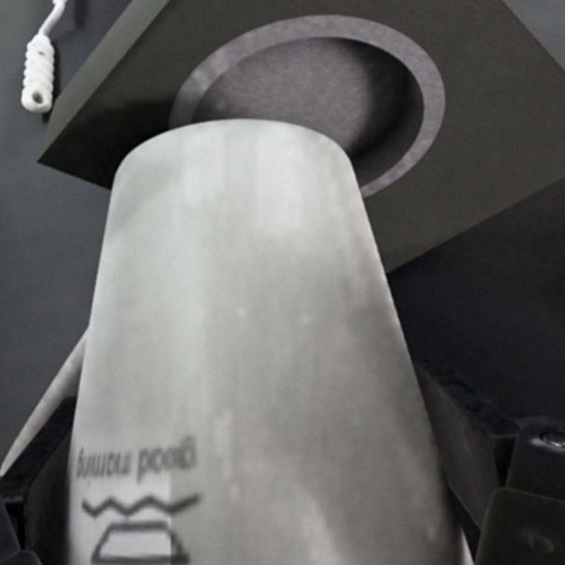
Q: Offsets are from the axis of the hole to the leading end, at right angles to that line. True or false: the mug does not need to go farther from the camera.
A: True
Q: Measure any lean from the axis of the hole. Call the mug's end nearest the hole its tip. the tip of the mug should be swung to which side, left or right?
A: left
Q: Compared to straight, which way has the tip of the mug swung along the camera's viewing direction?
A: Toward the camera
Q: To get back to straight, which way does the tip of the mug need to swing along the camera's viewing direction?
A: Away from the camera
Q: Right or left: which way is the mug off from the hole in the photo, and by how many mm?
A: Left, 24.8 mm
